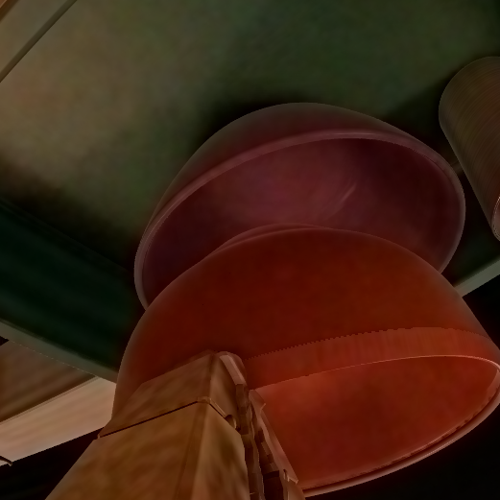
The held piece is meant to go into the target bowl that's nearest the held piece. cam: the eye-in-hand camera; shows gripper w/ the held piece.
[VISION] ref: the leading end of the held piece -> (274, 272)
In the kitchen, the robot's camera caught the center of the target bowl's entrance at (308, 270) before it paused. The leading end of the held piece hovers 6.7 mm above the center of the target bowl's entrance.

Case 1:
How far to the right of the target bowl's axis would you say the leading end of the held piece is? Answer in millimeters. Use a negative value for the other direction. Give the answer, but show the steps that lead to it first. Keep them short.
Leading end at (274, 272), target bowl at (308, 270)
Gap along the axis ≈ 6.7 mm
Pushed straight in, it lands at (271, 260)
Its miss has a component of 32.9 px left
Scale that way ≈ 2.24 px/mm
Offset = 32.9 / 2.24 = 14.7 mm
Answer: -14.7
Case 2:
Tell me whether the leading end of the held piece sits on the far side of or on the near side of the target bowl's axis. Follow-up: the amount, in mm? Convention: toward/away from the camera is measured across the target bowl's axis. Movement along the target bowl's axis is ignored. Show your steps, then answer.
Leading end at (274, 272), target bowl at (308, 270)
Gap along the axis ≈ 6.7 mm
Pushed straight in, it lands at (271, 260)
Its miss has a component of 19.8 px to the near side
Scale that way ≈ 1.34 px/mm
Offset = 19.8 / 1.34 = 14.8 mm
Answer: Near side, 14.8 mm
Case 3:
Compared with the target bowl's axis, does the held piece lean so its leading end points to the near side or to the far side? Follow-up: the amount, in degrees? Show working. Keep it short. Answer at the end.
Leading end at (274, 272)
50 mm back along its center line: (299, 376)
If it were straight, that would be at (298, 375)
The difference has a component of 0.8 px to the far side
At about 1.12 px/mm, that's 0.8 / 1.12 = 0.7 mm
Its tail end leans asin(0.7 / 50) = 1° that way, so its leading end points to the near side
Answer: Near side, 1°
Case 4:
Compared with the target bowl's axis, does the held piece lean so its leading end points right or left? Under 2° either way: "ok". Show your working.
Leading end at (274, 272)
50 mm back along its center line: (299, 376)
If it were straight, that would be at (298, 375)
The difference has a component of 0.1 px right
At about 2.68 px/mm, that's 0.1 / 2.68 = 0.0 mm
Its tail end leans asin(0.0 / 50) = 0° that way
Answer: ok
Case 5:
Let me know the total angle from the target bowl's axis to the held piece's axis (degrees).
1°
